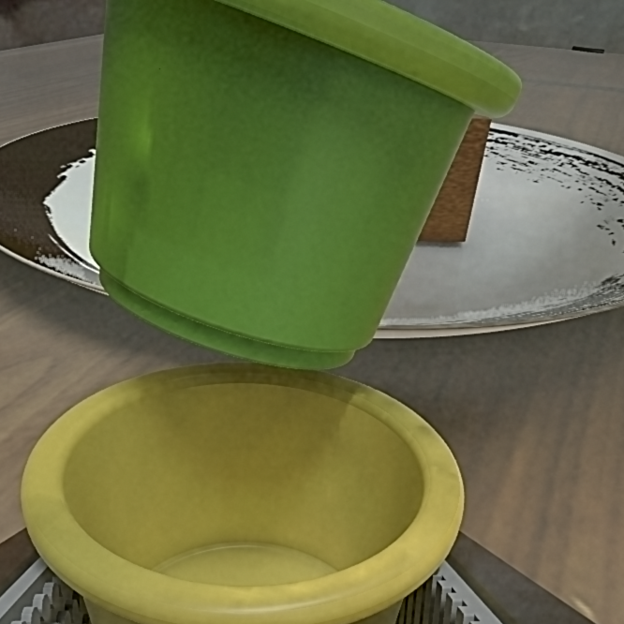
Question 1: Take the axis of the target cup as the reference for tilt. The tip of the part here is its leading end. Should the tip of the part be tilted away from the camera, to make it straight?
Yes

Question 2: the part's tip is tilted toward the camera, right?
yes

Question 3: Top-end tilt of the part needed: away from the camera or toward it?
The top end needs tilting 7° toward the camera.

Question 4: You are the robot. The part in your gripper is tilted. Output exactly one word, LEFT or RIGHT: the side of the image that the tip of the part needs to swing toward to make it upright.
RIGHT

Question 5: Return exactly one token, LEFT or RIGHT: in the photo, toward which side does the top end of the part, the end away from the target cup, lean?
RIGHT

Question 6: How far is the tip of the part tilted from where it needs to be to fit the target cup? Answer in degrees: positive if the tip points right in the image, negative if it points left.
-15°

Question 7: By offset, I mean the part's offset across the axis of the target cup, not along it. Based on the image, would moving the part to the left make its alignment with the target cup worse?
Yes

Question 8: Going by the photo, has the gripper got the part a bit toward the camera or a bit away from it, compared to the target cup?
A bit away from the camera, 22.6 mm.

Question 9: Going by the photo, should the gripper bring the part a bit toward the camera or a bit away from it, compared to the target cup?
A bit toward the camera, 22.6 mm.
